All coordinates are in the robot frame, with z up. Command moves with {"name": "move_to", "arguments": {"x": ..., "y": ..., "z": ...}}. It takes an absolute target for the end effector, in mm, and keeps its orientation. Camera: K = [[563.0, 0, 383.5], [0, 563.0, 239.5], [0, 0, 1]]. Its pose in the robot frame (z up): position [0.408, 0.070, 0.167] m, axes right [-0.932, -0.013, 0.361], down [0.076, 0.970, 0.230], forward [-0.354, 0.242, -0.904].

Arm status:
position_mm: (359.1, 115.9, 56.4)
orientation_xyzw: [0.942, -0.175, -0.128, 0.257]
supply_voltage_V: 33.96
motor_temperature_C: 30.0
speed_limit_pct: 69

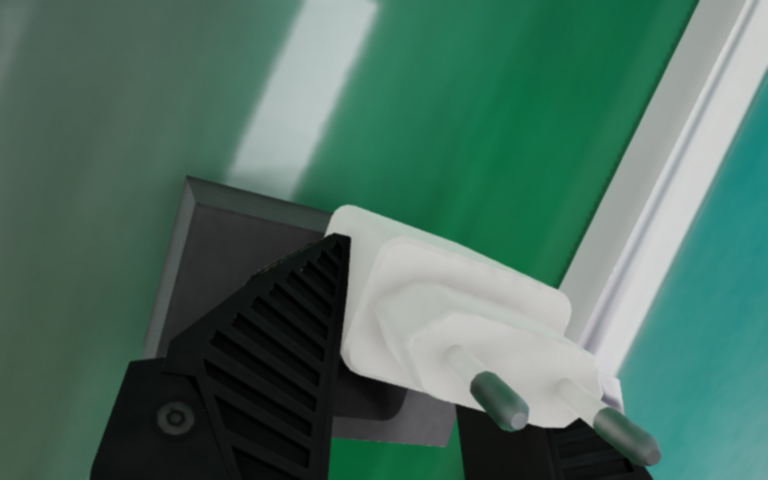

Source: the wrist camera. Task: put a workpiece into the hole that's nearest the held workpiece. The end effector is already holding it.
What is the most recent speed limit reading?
69%
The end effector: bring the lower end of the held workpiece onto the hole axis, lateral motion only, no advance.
{"name": "move_to", "arguments": {"x": 369.4, "y": 145.9, "z": 56.4}}
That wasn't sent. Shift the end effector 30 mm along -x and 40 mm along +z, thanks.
{"name": "move_to", "arguments": {"x": 329.1, "y": 115.9, "z": 96.4}}
